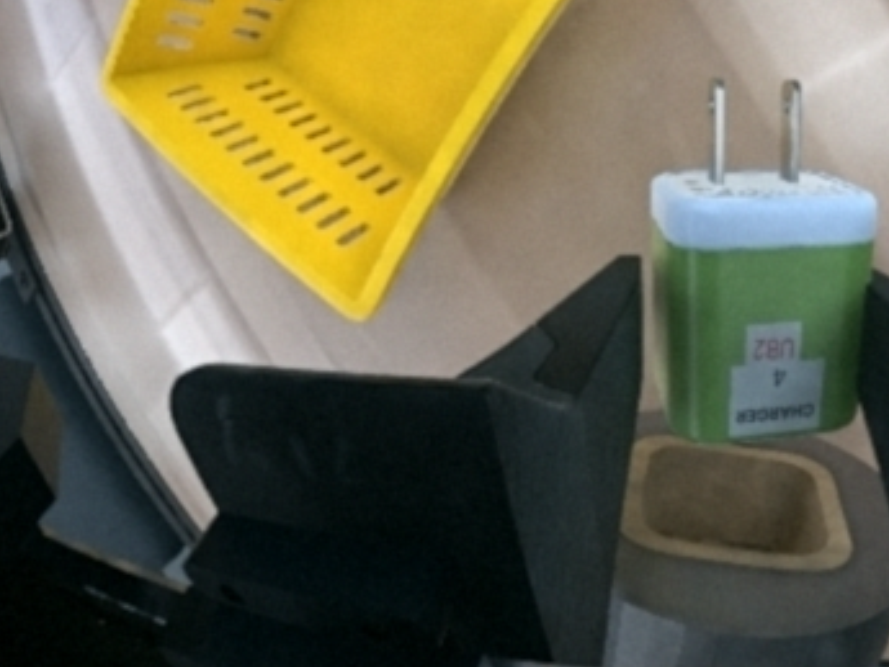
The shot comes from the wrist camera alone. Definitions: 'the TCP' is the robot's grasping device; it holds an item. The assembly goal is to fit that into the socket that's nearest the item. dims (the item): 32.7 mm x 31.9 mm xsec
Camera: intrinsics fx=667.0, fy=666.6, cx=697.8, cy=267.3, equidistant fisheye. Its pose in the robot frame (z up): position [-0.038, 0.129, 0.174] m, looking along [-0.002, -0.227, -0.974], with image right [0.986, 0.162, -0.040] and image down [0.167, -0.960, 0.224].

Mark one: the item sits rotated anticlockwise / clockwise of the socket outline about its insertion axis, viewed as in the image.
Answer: anticlockwise
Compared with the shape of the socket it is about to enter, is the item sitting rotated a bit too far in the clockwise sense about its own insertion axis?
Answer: No
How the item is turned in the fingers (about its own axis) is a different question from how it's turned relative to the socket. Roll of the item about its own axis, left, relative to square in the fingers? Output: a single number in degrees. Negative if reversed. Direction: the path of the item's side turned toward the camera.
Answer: -12
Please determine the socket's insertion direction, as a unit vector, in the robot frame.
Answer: [0.00, -1.00, 0.00]
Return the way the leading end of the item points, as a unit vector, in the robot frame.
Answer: [0.15, -0.99, -0.06]
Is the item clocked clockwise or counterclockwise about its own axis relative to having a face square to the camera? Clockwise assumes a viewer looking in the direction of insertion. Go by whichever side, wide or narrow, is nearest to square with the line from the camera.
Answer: Counterclockwise
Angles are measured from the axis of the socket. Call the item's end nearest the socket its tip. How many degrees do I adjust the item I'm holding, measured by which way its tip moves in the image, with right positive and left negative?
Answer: -8°
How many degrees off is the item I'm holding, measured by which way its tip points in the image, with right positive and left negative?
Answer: 8°
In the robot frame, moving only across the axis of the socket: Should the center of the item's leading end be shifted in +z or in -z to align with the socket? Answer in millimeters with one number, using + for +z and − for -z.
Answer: -0.3
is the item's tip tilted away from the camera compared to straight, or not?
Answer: yes
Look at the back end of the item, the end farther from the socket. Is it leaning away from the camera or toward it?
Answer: Toward it
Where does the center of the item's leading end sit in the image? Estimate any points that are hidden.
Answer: [751, 401]
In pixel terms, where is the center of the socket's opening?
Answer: [734, 495]
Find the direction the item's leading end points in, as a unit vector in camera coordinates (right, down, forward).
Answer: [0.00, 0.96, 0.28]
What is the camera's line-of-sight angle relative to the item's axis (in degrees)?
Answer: 62°
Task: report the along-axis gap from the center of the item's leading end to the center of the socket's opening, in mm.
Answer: 20.6 mm
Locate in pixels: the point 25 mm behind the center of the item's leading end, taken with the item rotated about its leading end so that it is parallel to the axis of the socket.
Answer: [778, 267]
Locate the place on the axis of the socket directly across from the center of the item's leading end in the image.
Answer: [755, 401]
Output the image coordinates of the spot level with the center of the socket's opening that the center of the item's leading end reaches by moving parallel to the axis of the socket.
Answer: [730, 496]
